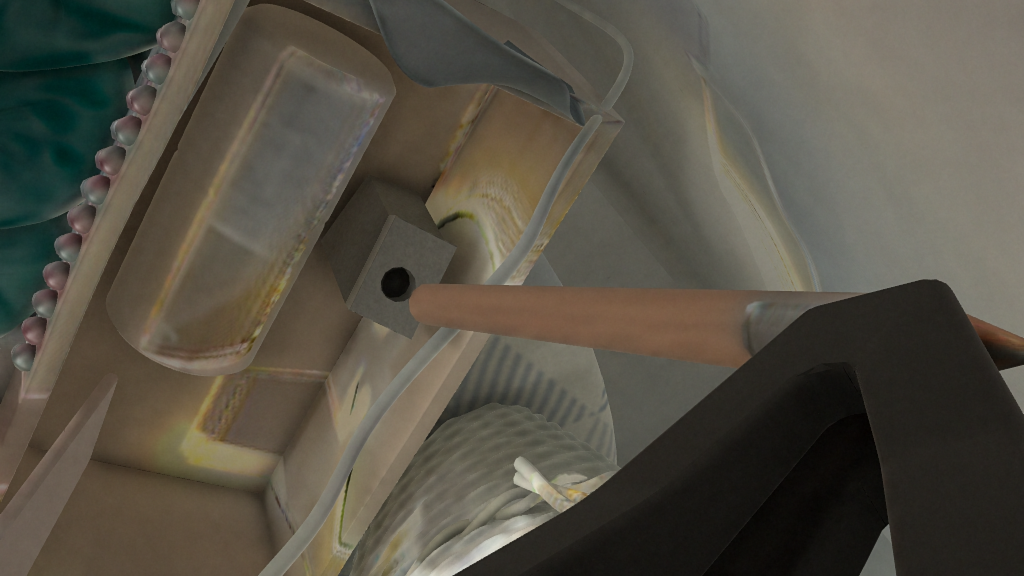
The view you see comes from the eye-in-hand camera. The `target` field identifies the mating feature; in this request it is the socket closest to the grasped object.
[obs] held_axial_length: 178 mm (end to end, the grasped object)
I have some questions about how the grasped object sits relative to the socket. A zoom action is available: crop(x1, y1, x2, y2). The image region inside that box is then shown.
crop(360, 230, 490, 360)
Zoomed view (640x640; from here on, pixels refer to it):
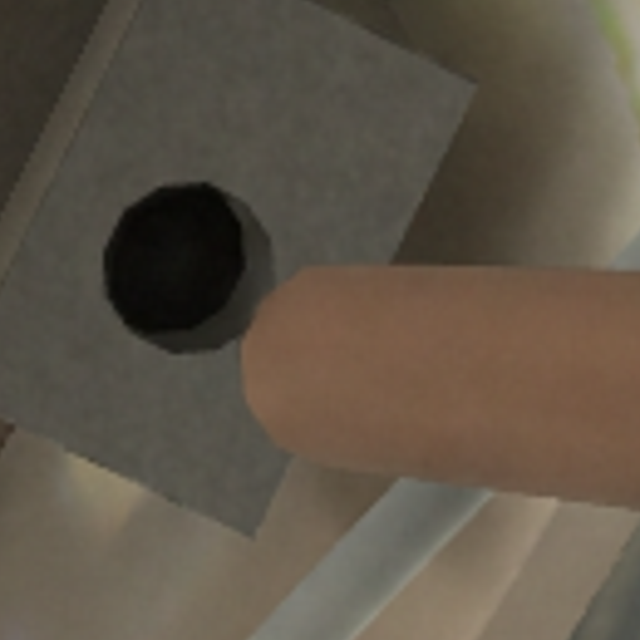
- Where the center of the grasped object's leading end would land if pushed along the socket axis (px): [169, 255]
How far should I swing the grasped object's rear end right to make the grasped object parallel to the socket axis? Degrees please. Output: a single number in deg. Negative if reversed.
-10
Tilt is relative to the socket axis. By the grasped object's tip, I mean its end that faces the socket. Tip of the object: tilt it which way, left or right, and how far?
10° to the right
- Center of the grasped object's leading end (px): [338, 364]
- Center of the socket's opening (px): [189, 268]
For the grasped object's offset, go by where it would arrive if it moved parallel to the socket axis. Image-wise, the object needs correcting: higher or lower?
Lower
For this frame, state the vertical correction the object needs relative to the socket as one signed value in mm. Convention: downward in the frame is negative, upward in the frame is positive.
-0.8 mm
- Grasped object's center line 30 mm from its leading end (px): [549, 381]
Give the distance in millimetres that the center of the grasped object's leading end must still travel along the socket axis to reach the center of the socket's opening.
Can't tell exactly when looking along the axis: roughly 79 to 115 mm. A look from the side would settle it.
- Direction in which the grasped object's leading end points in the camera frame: [-0.36, -0.01, 0.93]
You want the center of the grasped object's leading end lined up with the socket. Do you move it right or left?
Right
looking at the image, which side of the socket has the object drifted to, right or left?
left
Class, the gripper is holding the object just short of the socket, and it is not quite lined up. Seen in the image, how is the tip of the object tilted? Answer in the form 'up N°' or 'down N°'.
down 3°
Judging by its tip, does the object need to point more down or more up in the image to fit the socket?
up
